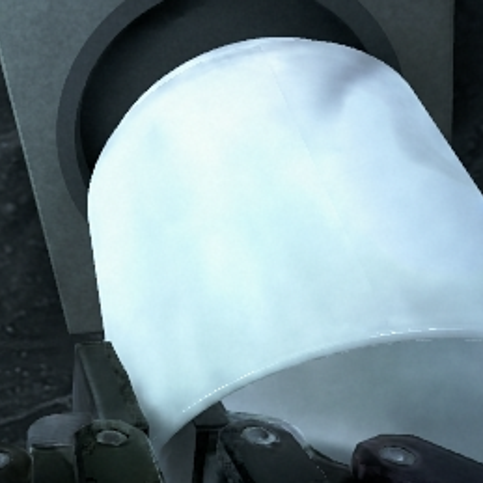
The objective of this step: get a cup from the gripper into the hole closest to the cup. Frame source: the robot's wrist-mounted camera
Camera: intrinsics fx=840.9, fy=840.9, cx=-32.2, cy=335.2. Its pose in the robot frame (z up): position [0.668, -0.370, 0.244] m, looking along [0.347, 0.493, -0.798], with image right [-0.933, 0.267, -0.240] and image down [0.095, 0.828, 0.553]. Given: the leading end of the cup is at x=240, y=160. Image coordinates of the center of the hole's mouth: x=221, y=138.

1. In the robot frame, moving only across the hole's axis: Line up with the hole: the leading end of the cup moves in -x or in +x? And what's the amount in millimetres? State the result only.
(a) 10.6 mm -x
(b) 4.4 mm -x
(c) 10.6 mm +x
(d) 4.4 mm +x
d

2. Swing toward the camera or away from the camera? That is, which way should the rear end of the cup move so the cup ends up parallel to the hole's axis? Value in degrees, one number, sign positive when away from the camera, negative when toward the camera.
-17.2

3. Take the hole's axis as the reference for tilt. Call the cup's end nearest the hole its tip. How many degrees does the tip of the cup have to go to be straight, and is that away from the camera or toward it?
17.2°, away from the camera

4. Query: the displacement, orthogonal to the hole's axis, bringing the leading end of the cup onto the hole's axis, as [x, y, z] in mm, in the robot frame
[4.4, -0.2, 0.0]

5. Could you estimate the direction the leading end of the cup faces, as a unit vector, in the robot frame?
[0.17, -0.31, -0.94]

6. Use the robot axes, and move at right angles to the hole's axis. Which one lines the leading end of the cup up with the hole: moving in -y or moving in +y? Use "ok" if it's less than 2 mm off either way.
ok

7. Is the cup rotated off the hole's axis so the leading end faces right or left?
left

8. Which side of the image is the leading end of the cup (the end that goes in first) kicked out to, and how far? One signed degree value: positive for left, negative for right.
11.1°

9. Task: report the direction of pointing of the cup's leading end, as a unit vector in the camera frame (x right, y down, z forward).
[-0.01, -0.76, 0.66]

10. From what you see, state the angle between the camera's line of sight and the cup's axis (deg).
41.0°

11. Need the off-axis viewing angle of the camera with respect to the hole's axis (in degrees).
20.9°

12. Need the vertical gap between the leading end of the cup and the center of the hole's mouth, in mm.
16.0 mm

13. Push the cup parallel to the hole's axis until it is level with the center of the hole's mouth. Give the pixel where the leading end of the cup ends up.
x=239, y=136
